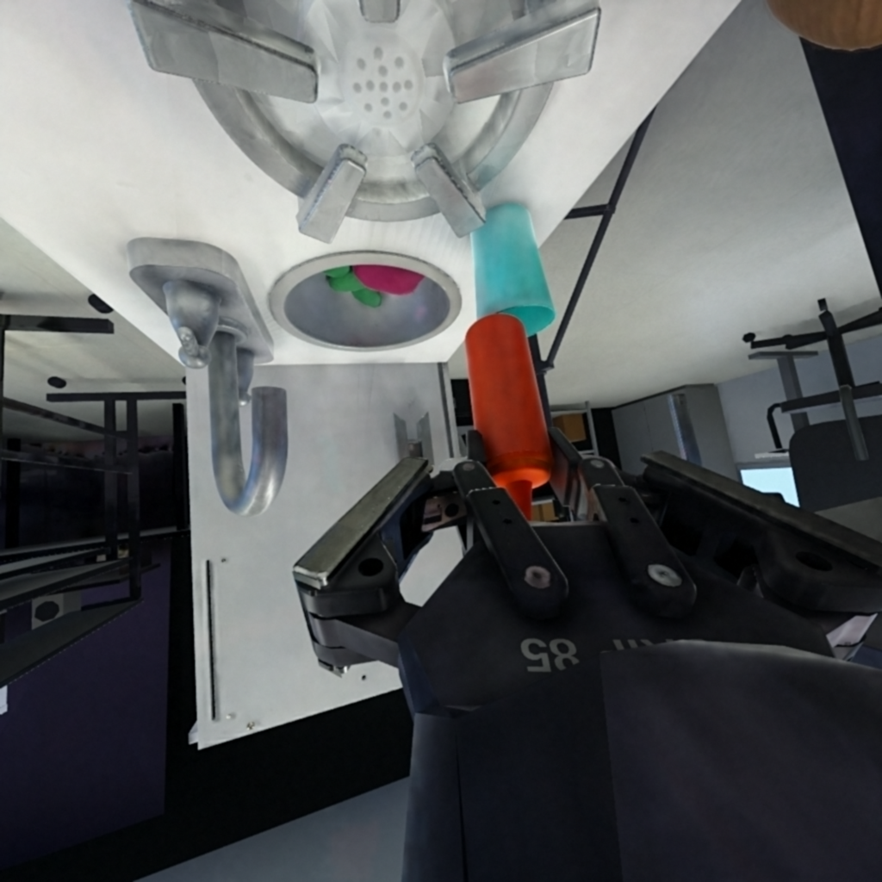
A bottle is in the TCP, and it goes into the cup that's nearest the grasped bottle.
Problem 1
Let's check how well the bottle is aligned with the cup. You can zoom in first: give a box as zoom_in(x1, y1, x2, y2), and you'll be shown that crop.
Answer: zoom_in(320, 280, 620, 580)
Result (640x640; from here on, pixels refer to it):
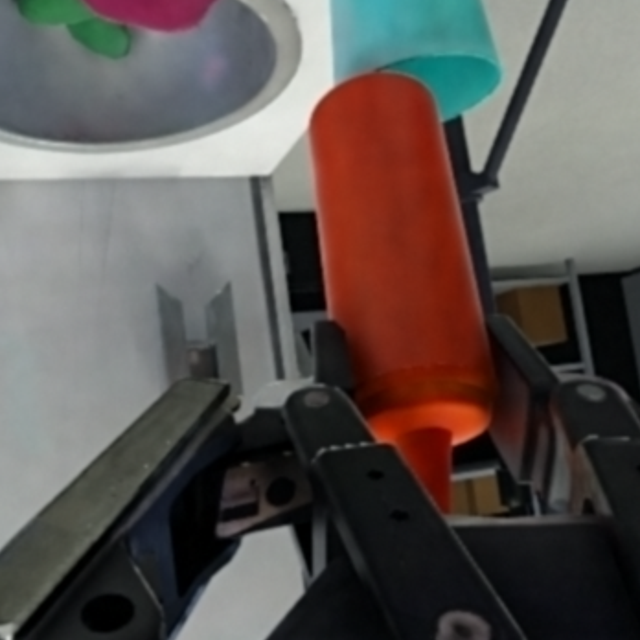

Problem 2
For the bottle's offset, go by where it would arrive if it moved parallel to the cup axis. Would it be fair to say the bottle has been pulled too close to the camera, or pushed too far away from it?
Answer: pulled

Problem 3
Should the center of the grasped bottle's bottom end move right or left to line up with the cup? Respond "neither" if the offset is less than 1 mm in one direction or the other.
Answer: right

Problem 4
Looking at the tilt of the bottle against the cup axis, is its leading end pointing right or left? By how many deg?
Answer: left, 1 degree

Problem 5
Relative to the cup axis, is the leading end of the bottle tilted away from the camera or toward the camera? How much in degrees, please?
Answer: away, 23 degrees

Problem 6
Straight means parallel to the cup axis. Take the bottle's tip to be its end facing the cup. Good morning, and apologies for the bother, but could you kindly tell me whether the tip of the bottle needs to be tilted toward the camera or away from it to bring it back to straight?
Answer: Toward
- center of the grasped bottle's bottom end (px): [371, 120]
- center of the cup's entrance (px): [416, 96]
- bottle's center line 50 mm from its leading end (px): [395, 270]
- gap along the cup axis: 10 mm
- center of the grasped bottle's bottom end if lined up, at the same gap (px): [421, 128]
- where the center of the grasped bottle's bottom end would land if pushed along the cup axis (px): [366, 88]
